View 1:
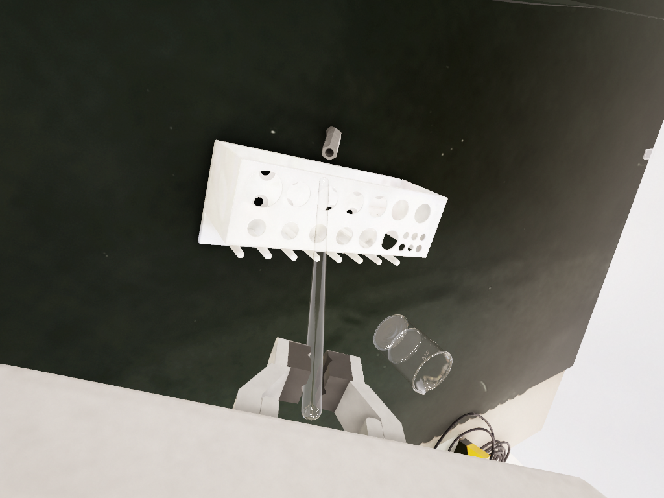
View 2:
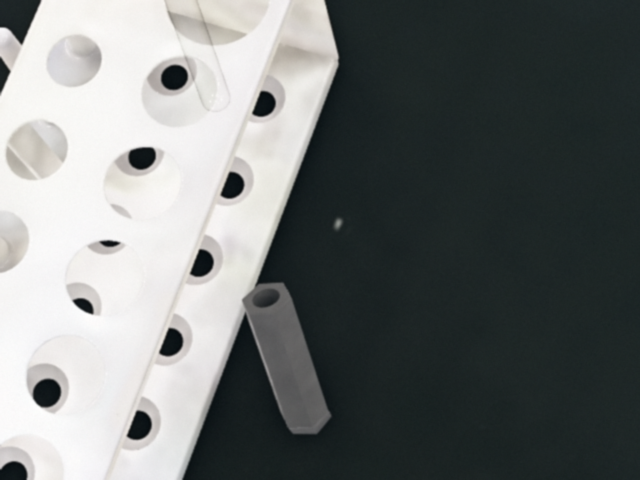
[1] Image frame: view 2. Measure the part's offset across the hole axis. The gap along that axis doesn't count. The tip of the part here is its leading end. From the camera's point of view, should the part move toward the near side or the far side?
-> Toward the far side.
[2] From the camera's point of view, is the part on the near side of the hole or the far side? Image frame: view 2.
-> The near side.
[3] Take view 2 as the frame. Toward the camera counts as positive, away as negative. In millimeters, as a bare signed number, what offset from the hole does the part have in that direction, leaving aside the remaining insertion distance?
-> 6.0
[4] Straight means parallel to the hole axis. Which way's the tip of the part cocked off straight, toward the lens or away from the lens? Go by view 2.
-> Away
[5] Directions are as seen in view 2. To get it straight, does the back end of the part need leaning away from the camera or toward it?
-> Away from the camera
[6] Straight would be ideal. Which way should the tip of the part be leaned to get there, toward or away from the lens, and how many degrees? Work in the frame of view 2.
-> Toward the lens, 6°
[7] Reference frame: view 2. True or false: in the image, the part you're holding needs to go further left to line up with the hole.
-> True
